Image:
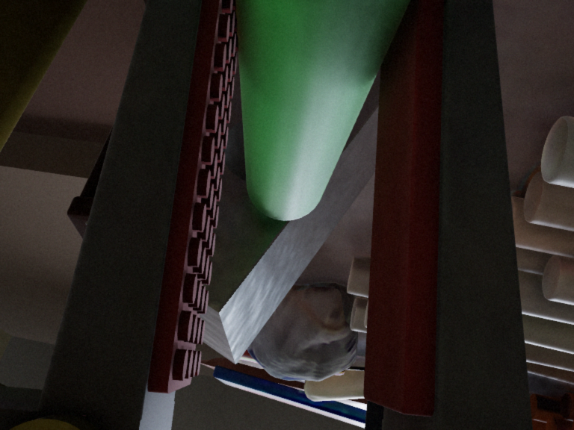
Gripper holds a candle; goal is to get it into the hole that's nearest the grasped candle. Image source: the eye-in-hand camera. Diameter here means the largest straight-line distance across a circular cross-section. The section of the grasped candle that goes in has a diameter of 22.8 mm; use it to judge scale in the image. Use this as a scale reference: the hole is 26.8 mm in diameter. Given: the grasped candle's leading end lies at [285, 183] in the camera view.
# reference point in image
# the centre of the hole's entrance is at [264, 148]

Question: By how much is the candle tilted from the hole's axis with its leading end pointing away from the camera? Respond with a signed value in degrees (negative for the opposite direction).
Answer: 17

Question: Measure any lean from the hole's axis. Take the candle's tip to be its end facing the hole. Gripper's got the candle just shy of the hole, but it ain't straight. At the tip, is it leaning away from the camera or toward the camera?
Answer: Away

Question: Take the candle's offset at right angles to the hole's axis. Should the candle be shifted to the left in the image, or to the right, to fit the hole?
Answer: It should be shifted to the left.

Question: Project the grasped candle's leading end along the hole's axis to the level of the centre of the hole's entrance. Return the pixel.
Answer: [285, 189]

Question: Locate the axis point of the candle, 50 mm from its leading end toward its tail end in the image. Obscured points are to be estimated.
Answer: [296, 119]

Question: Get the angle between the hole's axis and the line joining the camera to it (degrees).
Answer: 37 degrees

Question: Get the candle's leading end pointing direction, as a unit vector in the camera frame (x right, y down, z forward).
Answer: [-0.05, 0.22, 0.97]

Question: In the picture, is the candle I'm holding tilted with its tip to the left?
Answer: Yes

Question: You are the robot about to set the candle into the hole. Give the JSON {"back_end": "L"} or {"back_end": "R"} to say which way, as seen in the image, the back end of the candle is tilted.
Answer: {"back_end": "R"}

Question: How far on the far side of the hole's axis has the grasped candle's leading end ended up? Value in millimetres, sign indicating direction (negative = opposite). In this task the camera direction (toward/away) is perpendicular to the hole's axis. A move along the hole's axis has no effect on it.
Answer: -16

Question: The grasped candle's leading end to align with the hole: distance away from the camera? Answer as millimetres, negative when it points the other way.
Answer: 16

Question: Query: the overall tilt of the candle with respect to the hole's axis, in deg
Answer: 18 degrees
